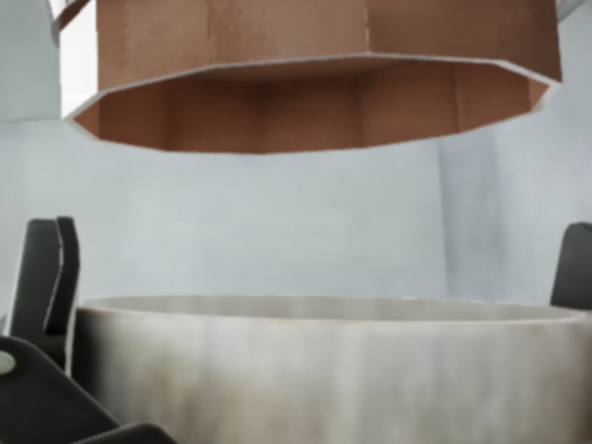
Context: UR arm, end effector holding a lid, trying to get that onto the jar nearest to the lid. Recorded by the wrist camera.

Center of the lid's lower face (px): (320, 305)
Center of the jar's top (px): (301, 115)
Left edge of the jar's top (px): (69, 129)
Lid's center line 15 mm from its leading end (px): (320, 413)
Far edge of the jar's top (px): (304, 154)
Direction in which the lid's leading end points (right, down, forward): [0.01, -1.00, 0.06]
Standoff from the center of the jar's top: 26.3 mm
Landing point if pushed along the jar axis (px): (310, 121)

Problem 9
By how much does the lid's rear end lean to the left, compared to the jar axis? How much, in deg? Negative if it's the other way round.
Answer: +3

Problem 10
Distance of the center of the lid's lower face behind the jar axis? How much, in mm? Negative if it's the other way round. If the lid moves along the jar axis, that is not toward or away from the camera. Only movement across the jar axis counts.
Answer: +4.9

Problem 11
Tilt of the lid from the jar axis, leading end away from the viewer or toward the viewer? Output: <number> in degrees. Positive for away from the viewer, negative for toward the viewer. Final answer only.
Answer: -4

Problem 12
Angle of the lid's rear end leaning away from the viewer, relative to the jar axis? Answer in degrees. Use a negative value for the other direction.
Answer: +4

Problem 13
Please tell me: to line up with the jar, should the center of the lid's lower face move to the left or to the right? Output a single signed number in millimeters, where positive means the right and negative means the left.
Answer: -1.1
